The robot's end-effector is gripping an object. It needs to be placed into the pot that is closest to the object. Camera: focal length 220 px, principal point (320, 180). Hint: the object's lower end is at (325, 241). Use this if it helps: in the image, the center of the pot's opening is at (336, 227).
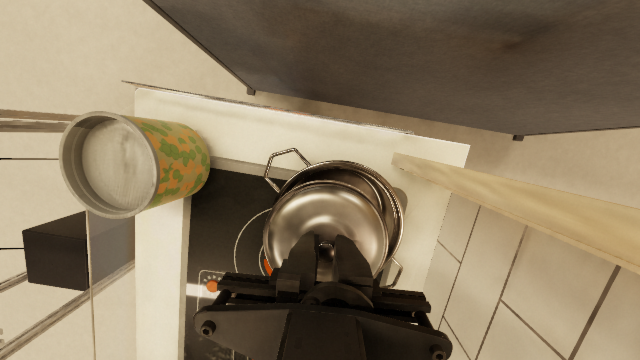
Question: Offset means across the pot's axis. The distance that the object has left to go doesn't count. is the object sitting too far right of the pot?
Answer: no
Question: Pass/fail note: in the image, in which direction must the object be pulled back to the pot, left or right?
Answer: Right
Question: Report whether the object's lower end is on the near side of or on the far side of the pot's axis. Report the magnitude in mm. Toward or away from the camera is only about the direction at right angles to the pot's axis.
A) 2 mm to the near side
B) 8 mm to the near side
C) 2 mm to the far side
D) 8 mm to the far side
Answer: D
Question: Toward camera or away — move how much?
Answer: 8 mm toward the camera.
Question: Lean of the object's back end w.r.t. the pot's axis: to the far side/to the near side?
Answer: Near side
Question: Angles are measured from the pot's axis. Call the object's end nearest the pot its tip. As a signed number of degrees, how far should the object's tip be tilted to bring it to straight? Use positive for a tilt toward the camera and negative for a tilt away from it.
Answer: +4°
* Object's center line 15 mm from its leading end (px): (325, 251)
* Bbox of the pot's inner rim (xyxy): [274, 165, 399, 282]
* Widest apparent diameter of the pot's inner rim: 126 px
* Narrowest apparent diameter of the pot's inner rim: 117 px
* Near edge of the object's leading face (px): (321, 179)
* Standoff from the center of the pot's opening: 6 mm
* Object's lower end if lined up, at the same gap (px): (337, 230)
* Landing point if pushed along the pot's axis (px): (325, 237)
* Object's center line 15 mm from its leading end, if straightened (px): (325, 252)
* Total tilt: 4°
